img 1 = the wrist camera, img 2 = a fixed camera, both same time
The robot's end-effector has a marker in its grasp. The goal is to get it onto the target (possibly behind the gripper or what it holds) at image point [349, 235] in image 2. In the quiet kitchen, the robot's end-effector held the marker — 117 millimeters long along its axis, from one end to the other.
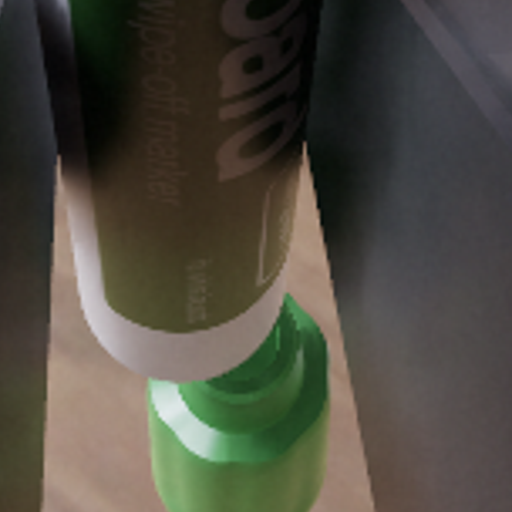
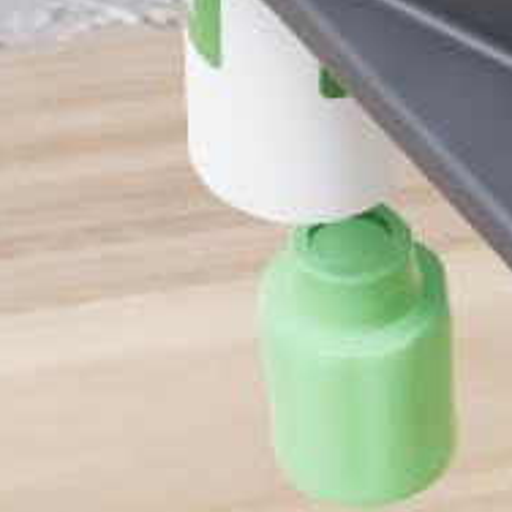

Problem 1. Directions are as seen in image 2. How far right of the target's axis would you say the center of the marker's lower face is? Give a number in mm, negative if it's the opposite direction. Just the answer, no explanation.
-3.2

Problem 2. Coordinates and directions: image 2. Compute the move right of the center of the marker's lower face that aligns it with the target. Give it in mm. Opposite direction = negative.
3.2

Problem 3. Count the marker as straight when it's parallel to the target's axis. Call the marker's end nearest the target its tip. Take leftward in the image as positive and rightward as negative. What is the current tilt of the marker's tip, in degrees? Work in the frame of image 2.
5°

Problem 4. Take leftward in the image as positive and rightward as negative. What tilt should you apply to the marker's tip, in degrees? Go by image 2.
-5°

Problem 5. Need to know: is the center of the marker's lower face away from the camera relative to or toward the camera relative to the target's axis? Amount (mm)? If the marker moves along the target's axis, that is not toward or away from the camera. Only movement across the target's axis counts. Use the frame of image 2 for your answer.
3.4 mm toward

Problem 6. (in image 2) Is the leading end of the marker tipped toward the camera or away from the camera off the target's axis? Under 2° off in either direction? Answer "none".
away

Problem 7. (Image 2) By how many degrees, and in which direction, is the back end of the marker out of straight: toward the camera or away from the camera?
4°, toward the camera

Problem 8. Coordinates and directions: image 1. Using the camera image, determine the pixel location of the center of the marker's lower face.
[183, 273]

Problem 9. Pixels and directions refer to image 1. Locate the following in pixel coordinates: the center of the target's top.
[239, 338]

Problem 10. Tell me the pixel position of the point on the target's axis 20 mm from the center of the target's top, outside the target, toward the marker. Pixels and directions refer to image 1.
[239, 236]

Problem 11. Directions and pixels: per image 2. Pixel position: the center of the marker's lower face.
[301, 148]

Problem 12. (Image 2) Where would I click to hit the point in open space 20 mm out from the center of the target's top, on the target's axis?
[334, 56]

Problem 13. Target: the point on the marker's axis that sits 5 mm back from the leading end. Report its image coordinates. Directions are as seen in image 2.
[302, 103]

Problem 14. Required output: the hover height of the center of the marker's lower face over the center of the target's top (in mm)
13.7

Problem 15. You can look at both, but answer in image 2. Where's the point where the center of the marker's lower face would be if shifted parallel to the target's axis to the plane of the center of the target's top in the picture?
[313, 267]

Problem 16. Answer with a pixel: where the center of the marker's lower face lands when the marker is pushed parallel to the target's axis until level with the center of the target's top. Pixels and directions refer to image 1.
[186, 341]
